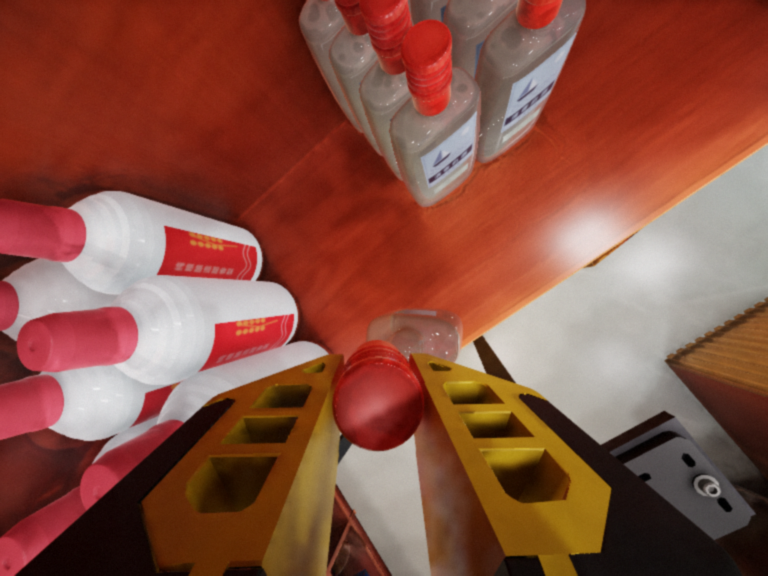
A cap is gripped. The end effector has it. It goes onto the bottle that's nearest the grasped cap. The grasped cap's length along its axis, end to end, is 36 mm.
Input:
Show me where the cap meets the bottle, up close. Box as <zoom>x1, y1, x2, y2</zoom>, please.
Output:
<zoom>270, 300, 450, 480</zoom>
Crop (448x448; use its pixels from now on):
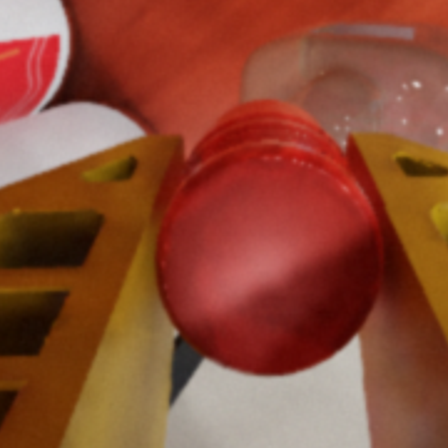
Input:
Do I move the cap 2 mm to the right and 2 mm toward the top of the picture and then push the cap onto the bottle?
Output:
No. That move goes the wrong way. Swing the cap's tail end 16° to the left, pivoting on its leading end. Move the cap 2 mm to the right and 2 mm toward the bottom of the picture. Then slide it straight on.
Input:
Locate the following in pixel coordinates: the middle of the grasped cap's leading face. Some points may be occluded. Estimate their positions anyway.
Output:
[266, 169]
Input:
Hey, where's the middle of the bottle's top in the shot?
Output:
[317, 138]
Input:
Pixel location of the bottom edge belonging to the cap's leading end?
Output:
[266, 241]
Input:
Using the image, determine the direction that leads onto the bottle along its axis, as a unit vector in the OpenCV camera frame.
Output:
[0.24, 0.02, 0.97]
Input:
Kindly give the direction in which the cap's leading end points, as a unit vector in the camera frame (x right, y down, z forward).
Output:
[-0.03, 0.03, 1.00]
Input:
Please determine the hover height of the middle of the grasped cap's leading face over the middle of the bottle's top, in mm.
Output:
31
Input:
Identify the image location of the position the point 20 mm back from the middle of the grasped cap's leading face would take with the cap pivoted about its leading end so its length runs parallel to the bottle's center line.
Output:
[222, 211]
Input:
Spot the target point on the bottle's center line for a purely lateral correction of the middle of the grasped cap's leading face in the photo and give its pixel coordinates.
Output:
[277, 182]
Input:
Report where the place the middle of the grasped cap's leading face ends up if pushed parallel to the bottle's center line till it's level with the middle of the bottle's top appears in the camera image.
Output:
[308, 128]
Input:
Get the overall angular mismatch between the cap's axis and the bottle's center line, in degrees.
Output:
16
